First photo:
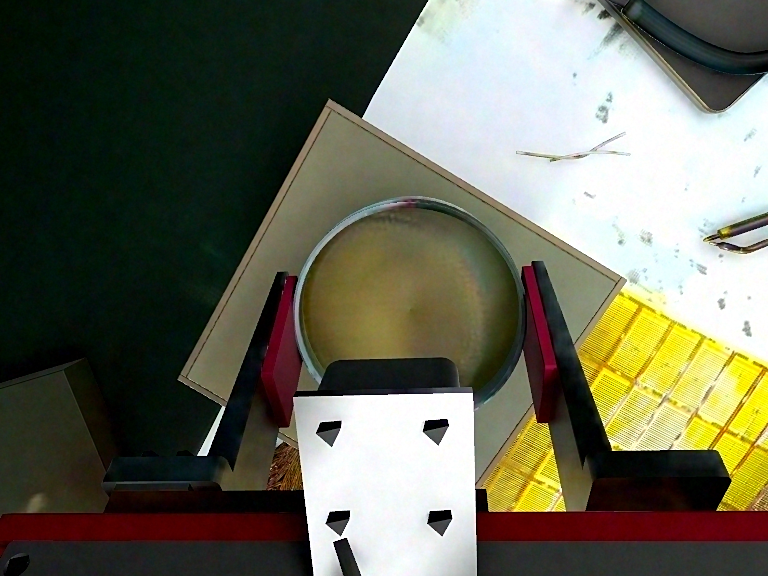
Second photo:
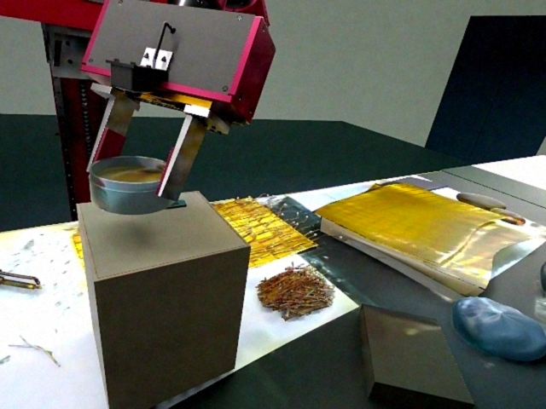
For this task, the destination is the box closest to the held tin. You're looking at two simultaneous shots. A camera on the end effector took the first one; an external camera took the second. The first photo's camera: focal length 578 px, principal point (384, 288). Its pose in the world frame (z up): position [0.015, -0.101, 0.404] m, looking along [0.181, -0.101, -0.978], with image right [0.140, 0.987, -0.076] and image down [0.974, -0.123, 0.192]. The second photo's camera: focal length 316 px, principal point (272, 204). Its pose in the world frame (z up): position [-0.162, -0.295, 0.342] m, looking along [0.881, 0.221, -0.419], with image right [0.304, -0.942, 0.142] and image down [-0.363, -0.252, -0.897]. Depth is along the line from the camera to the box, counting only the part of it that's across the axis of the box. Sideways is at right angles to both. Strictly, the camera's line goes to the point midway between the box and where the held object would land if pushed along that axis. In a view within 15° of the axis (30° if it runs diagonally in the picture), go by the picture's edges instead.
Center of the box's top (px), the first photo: (391, 332)
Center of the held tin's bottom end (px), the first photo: (411, 298)
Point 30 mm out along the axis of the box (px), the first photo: (386, 354)
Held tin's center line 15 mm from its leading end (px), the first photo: (409, 309)
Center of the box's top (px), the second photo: (160, 223)
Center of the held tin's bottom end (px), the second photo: (135, 198)
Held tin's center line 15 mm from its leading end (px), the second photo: (134, 183)
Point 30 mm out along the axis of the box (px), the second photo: (160, 196)
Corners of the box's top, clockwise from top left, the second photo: (75, 203), (198, 190), (251, 245), (93, 282)
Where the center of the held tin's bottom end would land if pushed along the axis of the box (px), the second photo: (136, 229)
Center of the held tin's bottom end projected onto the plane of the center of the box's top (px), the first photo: (414, 281)
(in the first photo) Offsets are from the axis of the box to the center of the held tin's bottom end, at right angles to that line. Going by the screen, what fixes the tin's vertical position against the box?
Bring it lower
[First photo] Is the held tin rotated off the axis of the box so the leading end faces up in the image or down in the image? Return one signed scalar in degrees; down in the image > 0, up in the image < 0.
-1
